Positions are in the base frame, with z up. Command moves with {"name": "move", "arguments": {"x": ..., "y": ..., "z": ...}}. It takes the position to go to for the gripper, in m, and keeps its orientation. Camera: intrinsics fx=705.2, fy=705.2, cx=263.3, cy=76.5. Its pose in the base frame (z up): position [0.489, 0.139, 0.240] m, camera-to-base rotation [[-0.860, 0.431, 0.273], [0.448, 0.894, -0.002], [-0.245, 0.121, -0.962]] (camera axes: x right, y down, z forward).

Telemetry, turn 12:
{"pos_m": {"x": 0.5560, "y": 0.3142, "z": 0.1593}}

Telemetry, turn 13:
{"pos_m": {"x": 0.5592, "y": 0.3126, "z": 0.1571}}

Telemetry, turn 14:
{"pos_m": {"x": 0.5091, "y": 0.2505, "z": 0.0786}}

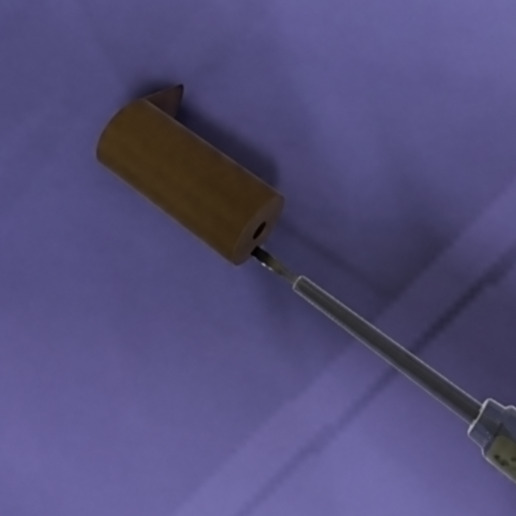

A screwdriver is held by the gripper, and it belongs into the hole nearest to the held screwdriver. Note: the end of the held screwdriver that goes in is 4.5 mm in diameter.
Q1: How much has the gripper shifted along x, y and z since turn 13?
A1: {"x": -0.0501, "y": -0.0621, "z": -0.0785}
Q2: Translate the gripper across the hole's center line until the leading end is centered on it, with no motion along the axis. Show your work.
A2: Now at {"x": 0.5091, "y": 0.2505, "z": 0.0786}
Move by {"x": -0.0039, "y": -0.0021, "z": -0.0024}
x: 0.5091 - 0.0039 = 0.5052
y: 0.2505 - 0.0021 = 0.2484
z: 0.0786 - 0.0024 = 0.0762
Final answer: {"name": "move", "arguments": {"x": 0.5052, "y": 0.2484, "z": 0.0762}}
